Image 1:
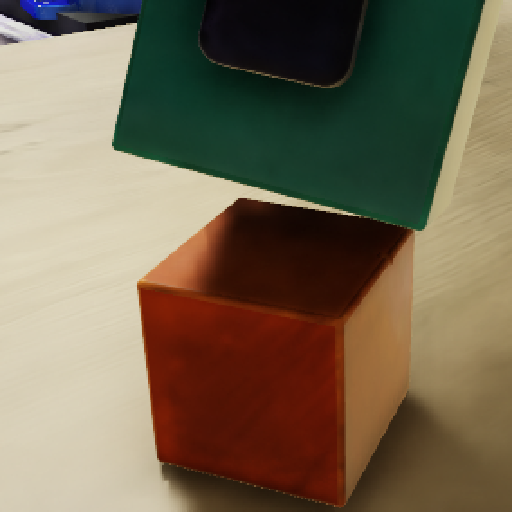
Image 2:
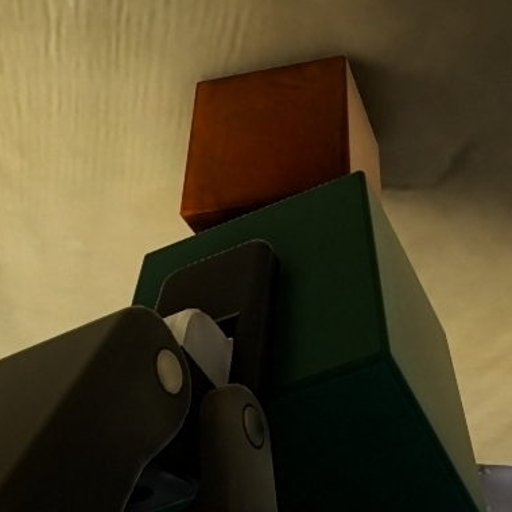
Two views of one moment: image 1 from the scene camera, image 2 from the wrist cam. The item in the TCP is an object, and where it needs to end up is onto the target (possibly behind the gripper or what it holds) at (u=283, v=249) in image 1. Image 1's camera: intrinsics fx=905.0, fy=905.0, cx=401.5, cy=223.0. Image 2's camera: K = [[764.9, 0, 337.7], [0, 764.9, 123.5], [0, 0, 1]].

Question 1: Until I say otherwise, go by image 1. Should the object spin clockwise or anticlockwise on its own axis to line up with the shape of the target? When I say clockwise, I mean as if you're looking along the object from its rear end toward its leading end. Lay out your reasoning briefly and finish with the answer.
Across its leading end, its midline runs from [168, 148] to [438, 219]
Matched to the target, that would run from [178, 148] to [435, 220]
So it's rolled about 9° anticlockwise
Answer: Clockwise
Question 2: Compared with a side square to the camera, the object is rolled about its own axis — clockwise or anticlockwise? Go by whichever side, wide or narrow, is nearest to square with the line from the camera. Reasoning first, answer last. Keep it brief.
Across its leading end, its midline runs from [168, 148] to [438, 219]
Square to the camera, that would run from [160, 149] to [438, 215]
So it's rolled about 12° clockwise
Answer: Clockwise
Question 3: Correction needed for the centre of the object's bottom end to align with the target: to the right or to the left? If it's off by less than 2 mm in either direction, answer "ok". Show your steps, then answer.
Leading end at [301, 183], target at [283, 249]
Gap along the axis ≈ 13.4 mm
Pushed straight on, it lands at [304, 249]
Its miss has a component of 21.0 px to the right
Scale that way ≈ 5.46 px/mm
Offset = 21.0 / 5.46 = 3.8 mm
Answer: Left
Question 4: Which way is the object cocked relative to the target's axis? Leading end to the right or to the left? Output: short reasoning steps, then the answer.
Leading end at [301, 183]
10 mm back along its center line: [314, 128]
If it were straight, that would be at [299, 129]
The difference has a component of 15.5 px to the right
At about 5.74 px/mm, that's 15.5 / 5.74 = 2.7 mm
Its rear end leans asin(2.7 / 10) = 16° that way, so its leading end points to the left
Answer: Left
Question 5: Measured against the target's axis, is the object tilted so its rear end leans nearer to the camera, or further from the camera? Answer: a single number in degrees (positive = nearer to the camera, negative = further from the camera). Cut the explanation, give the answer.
-17
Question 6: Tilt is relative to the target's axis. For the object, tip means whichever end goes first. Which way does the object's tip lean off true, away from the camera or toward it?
Toward
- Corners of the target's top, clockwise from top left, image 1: [130, 281], [238, 194], [416, 222], [342, 321]
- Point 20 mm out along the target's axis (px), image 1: [278, 147]
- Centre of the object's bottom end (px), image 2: [301, 294]
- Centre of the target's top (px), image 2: [288, 246]
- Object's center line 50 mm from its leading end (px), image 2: [301, 503]
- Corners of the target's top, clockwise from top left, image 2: [176, 215], [350, 188], [387, 273], [238, 292]
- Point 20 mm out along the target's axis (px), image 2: [286, 327]
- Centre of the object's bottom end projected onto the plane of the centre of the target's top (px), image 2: [302, 241]
